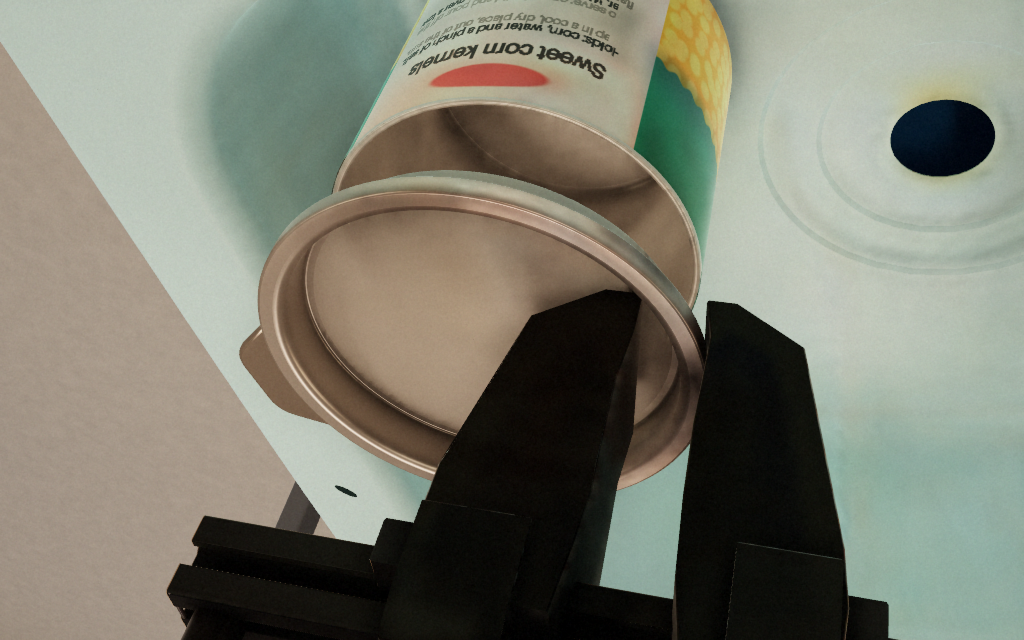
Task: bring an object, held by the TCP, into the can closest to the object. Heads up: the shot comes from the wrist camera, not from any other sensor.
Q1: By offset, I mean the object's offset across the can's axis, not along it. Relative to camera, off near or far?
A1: Near
